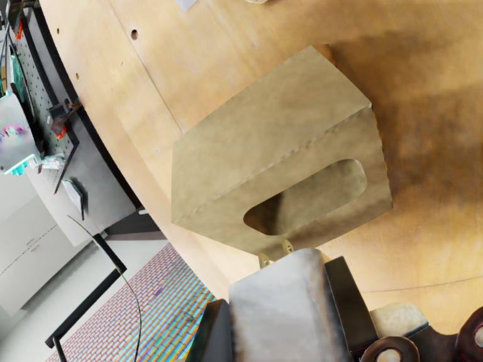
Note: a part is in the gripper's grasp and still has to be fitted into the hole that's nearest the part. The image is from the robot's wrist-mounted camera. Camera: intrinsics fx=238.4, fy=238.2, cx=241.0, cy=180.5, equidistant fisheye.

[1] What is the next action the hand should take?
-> Swing the part's rear end 15° farther from the camera, pivoting on its leading end. Turn it 4° clockwise, as seen from its rear end. Move the part 17 mm right and 27 mm closer to the camera. Then push it straight in.
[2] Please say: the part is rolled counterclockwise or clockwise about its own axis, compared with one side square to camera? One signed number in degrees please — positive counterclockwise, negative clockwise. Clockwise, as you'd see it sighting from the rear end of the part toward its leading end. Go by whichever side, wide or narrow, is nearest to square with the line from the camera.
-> 29
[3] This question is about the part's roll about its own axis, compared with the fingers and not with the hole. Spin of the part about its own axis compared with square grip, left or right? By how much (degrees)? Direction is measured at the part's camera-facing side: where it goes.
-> left, 13°
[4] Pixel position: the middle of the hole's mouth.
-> (308,203)
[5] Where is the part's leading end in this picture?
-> (274,248)
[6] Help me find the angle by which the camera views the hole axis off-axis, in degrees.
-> 62°
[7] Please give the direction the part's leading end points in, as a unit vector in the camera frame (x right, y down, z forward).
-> [-0.08, -0.60, 0.80]
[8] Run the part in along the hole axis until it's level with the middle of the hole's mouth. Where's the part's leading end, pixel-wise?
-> (273,244)
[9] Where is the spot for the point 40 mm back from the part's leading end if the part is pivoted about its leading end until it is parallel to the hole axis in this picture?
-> (296,338)
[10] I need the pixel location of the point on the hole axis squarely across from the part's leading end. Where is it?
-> (309,207)
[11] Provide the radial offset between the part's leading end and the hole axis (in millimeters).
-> 32 mm
